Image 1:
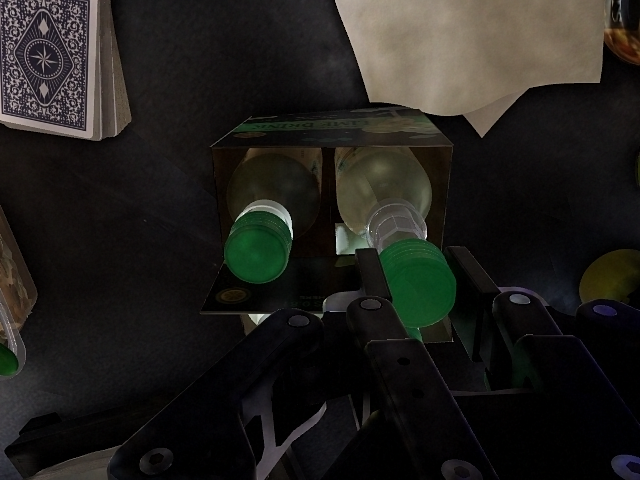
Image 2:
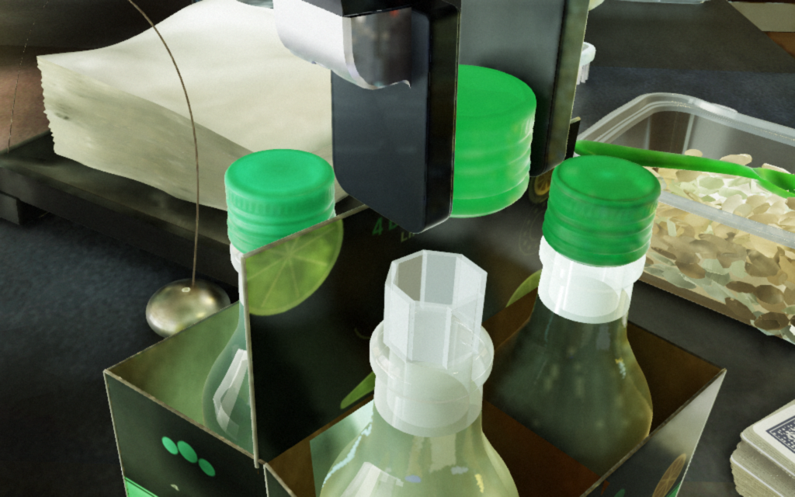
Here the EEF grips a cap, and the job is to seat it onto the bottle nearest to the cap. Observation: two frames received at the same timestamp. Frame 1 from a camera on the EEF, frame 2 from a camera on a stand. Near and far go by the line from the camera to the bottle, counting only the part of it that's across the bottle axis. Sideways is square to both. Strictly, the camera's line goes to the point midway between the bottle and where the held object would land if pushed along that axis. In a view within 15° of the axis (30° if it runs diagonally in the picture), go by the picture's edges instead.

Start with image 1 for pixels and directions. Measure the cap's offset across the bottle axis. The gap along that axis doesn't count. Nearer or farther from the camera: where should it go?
farther
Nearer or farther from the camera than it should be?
nearer
